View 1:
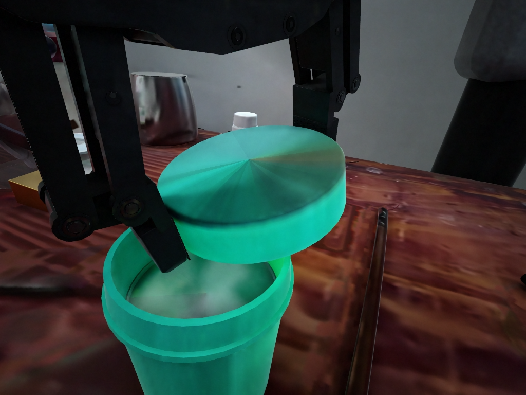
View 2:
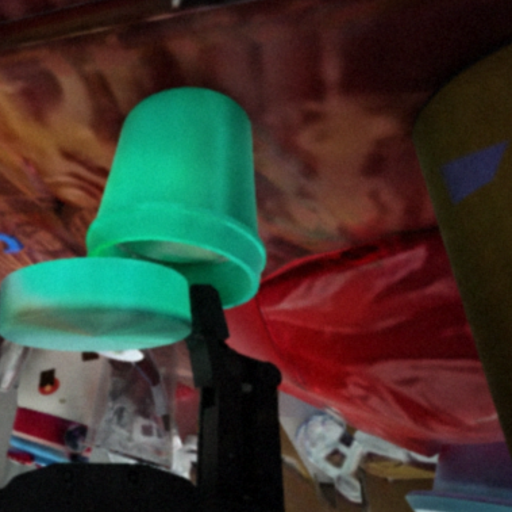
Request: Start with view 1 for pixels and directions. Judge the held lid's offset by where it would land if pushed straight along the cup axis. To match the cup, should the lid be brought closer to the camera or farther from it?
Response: Closer
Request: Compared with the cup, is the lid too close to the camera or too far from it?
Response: Too far
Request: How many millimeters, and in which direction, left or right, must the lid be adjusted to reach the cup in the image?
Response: 19 mm, left
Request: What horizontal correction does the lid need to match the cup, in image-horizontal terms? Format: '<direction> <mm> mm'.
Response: left 19 mm
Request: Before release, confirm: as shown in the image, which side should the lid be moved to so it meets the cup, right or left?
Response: Left
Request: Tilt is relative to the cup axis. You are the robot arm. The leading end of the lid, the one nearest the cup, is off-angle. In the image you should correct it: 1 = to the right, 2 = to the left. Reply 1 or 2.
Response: 2
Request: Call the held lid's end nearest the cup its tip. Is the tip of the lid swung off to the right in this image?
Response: Yes.
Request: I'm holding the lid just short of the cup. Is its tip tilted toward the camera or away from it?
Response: Away from the camera.
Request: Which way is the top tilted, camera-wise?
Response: Toward the camera.
